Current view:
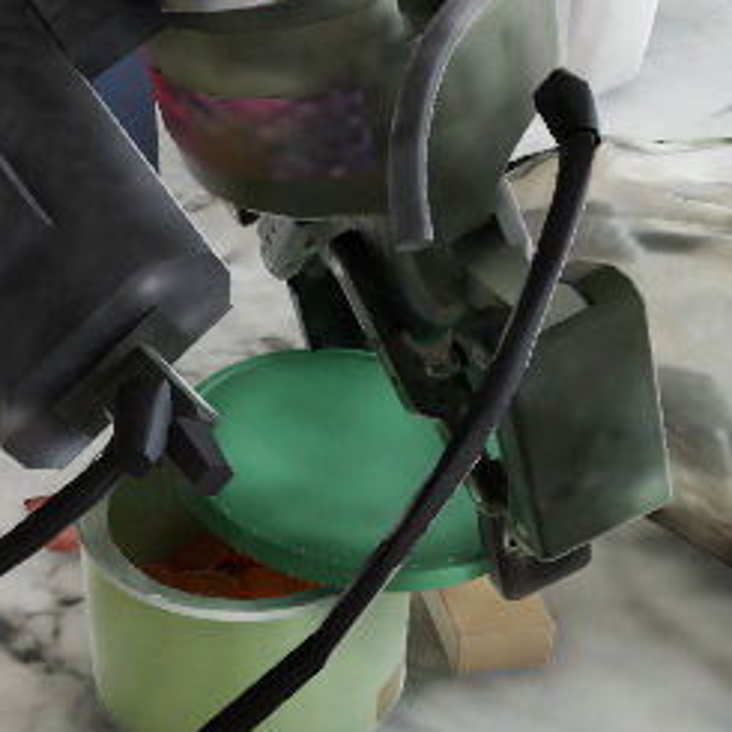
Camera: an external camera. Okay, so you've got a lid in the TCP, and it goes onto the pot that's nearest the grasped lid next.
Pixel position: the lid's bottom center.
(349, 470)

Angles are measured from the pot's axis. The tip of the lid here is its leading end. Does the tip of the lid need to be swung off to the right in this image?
Yes.

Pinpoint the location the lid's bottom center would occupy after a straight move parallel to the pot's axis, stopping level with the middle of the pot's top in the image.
(348, 499)

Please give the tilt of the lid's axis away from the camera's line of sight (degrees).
53°

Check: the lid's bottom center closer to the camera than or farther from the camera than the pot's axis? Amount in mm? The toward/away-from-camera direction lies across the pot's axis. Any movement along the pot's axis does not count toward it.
closer, 0.6 mm

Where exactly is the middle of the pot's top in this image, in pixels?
(242, 497)

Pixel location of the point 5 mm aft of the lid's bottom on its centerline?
(354, 454)
